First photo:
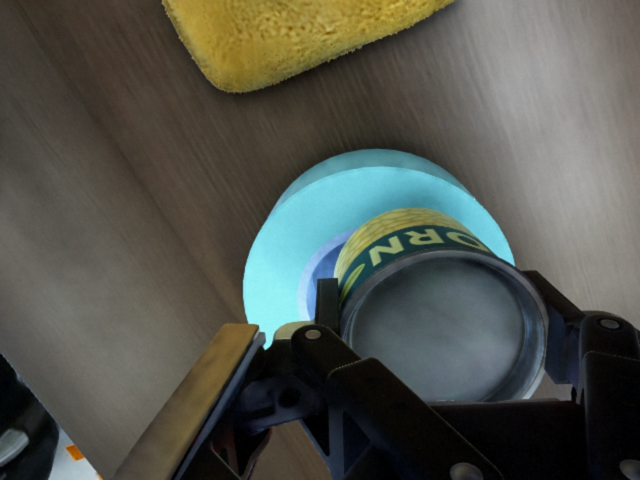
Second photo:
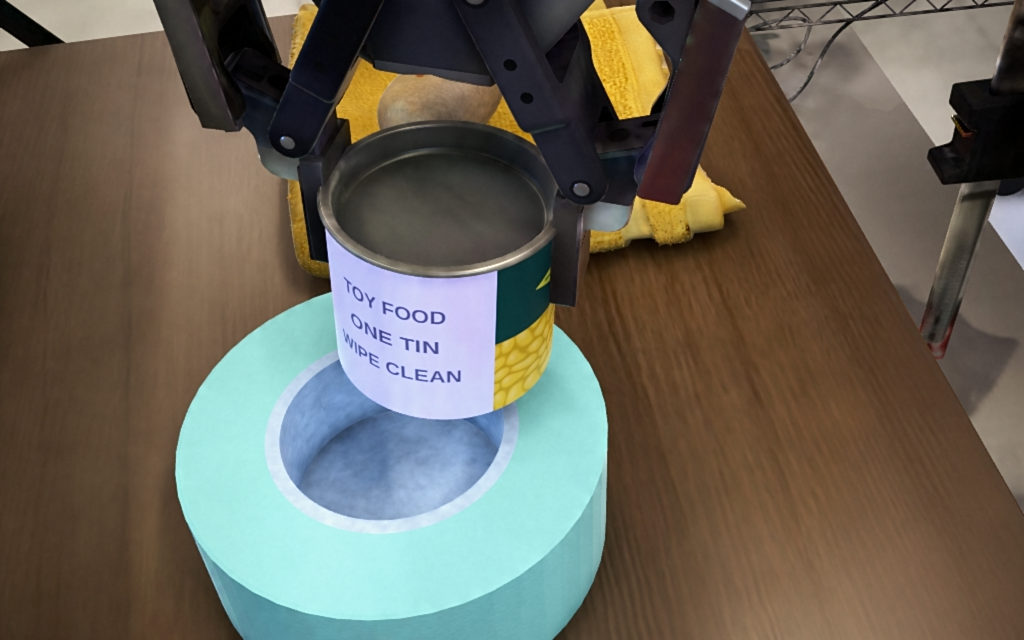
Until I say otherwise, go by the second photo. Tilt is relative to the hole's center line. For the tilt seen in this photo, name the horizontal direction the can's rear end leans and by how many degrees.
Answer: Right, 5°
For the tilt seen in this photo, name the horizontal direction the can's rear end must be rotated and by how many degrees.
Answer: Left, 5°
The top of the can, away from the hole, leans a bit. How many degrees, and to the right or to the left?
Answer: 5° to the right
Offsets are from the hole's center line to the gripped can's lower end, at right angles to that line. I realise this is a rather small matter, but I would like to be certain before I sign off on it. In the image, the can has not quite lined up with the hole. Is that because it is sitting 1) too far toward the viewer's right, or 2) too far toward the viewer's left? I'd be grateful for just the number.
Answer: 1
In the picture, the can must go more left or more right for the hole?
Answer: More left
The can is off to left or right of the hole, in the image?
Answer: Right
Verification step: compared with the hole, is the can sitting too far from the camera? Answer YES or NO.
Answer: YES
